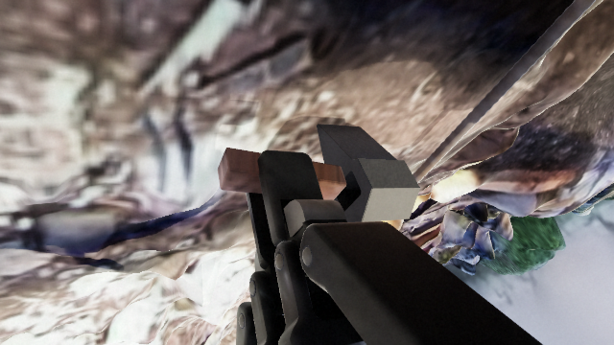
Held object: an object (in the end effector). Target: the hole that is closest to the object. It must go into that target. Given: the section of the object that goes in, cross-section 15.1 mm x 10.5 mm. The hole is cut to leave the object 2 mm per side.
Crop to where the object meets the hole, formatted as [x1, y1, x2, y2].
[170, 10, 460, 300]
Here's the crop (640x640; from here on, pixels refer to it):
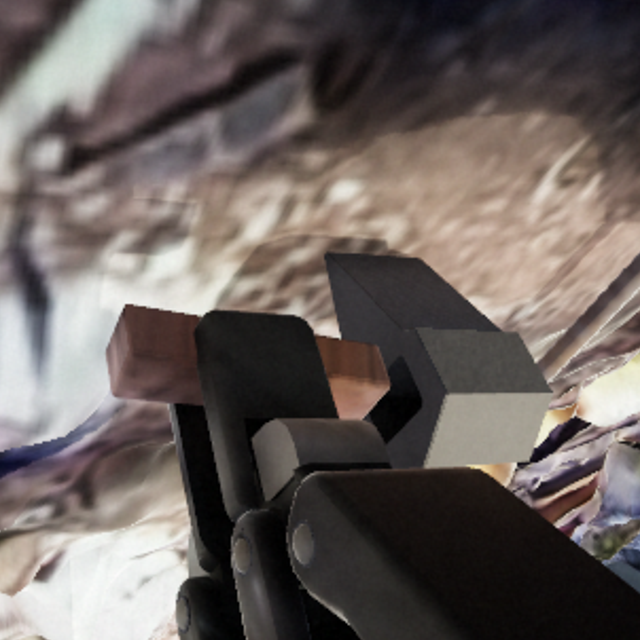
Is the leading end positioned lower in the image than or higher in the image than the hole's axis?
Higher
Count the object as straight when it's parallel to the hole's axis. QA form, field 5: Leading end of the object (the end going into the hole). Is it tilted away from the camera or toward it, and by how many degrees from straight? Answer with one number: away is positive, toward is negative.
-4°
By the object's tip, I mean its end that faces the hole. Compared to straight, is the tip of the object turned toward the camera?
Yes
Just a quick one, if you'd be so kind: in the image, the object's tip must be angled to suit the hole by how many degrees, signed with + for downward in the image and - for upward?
-6°
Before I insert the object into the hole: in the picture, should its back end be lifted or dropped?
Dropped
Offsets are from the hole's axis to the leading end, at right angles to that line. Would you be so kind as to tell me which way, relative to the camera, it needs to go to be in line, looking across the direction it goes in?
Away from the camera
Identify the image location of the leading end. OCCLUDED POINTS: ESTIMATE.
(371, 385)
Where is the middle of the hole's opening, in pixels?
(392, 401)
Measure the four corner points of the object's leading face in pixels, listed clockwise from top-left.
(383, 344), (396, 386), (358, 425), (348, 384)
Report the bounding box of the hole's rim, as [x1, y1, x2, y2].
[361, 352, 425, 448]
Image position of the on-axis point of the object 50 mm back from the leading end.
(127, 357)
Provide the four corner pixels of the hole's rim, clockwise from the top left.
(401, 352), (425, 403), (383, 448), (361, 398)
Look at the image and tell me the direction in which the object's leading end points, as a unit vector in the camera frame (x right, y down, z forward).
[0.87, 0.11, 0.47]
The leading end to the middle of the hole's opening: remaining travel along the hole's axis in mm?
22.8 mm
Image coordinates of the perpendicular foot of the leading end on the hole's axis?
(312, 402)
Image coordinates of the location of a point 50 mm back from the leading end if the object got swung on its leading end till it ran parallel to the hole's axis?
(133, 386)
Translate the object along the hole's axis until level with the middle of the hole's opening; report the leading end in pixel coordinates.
(454, 385)
